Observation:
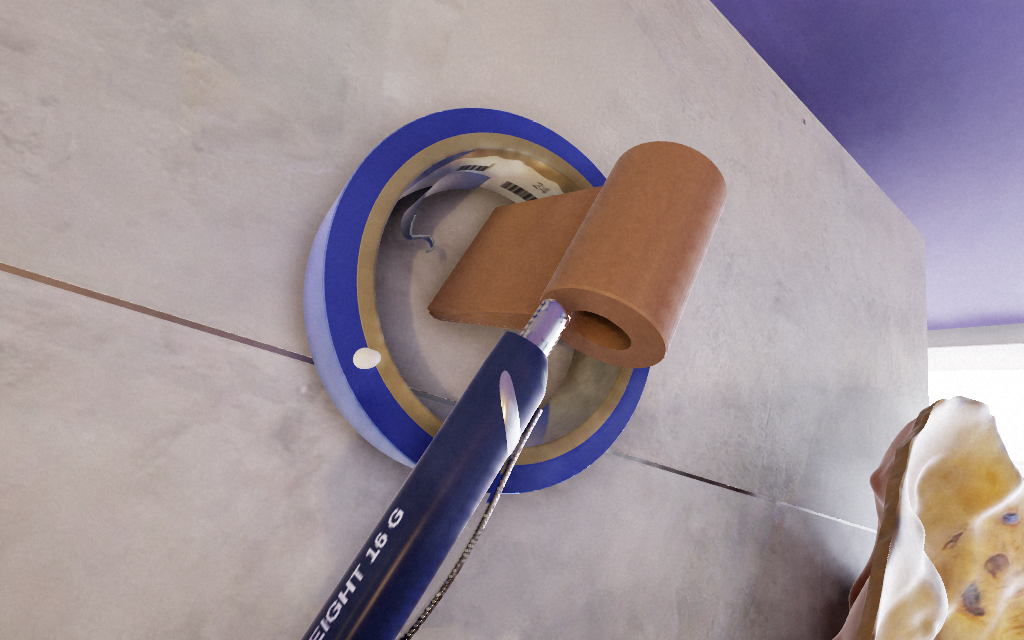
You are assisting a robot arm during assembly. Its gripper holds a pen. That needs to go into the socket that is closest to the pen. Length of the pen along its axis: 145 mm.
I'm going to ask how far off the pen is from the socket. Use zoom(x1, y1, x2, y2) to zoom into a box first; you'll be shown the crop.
zoom(380, 200, 700, 520)
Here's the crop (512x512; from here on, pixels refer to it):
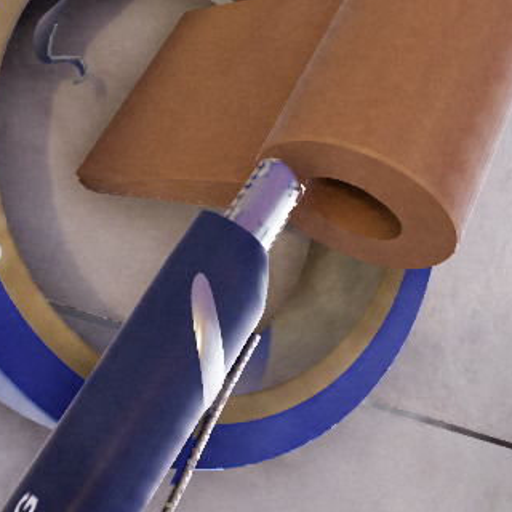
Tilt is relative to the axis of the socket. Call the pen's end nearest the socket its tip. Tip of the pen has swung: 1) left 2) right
2
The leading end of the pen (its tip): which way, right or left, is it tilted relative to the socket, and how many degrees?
Right, 5°
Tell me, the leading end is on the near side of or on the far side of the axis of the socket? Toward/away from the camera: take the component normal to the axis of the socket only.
Near side
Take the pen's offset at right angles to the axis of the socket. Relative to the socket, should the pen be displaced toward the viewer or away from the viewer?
Away from the viewer
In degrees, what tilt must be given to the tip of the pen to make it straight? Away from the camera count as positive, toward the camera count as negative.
+7°
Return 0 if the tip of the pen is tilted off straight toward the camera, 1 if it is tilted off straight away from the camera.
0
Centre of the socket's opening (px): (350, 209)
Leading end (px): (287, 168)
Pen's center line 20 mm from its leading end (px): (193, 316)
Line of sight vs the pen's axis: 68°
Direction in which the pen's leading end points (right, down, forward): [0.53, -0.80, 0.29]
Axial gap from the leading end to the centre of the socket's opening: 2.0 mm
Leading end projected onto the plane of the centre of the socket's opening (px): (294, 155)
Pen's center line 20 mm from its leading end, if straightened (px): (207, 319)
